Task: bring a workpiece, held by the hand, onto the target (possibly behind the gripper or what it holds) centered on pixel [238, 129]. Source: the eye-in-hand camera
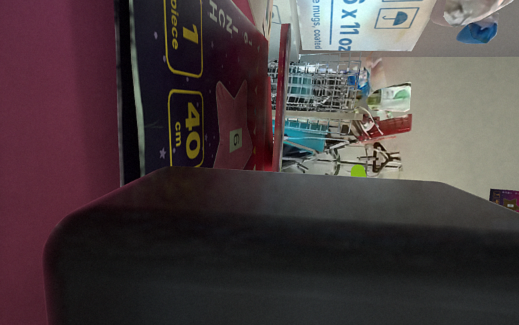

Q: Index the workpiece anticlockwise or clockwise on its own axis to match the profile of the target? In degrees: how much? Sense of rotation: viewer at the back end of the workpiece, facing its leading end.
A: clockwise, 14°
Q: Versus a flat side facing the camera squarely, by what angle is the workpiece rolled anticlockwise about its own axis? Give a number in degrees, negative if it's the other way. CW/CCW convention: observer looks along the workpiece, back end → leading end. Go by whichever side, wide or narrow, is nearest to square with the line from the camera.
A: 21
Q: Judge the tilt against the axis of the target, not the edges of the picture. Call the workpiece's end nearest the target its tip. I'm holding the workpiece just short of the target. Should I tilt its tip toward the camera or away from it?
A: Away from the camera.
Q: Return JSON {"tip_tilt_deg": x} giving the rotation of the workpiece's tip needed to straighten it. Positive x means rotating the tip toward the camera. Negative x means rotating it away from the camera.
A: {"tip_tilt_deg": -10}
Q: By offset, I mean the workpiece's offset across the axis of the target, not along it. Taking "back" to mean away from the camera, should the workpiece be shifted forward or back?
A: forward
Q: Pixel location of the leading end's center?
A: (274, 133)
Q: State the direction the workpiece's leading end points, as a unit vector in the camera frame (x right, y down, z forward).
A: [-1.00, -0.06, 0.04]
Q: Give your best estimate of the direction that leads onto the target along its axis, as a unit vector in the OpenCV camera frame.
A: [-0.98, -0.07, 0.20]
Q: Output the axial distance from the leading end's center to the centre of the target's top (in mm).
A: 24 mm
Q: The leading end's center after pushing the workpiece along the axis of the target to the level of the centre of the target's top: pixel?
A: (249, 132)
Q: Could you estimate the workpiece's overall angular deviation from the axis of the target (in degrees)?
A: 10°
